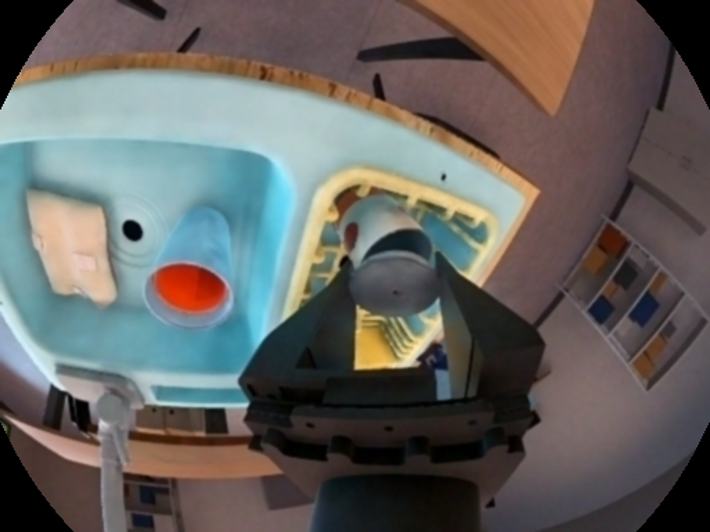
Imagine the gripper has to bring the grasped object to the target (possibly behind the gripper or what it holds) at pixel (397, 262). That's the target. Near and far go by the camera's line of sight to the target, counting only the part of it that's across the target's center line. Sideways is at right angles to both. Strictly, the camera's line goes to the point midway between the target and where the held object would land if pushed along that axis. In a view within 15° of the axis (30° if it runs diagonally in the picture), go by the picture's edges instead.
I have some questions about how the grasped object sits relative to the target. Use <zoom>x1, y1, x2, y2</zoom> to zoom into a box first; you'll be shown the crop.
<zoom>290, 210, 440, 360</zoom>
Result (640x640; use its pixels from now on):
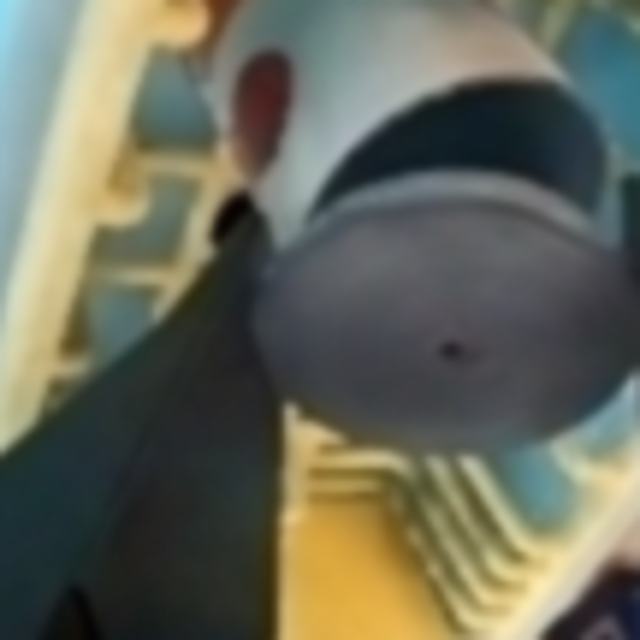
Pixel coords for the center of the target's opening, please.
[461, 220]
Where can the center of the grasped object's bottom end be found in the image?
[450, 300]
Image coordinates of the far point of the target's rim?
[515, 305]
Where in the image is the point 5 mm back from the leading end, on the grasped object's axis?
[450, 331]
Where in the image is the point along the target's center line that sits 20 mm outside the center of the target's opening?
[535, 326]
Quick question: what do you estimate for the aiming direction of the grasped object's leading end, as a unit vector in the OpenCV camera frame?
[0.09, -0.69, 0.72]
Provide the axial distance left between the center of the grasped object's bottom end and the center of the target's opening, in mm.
11.7 mm
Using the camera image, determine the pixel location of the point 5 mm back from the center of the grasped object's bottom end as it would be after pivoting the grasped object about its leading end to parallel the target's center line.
[468, 328]
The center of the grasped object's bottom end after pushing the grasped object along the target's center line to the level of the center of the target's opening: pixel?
[410, 239]
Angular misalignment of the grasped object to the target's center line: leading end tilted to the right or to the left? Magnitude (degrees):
Right, 22 degrees
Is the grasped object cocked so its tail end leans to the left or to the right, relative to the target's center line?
Left
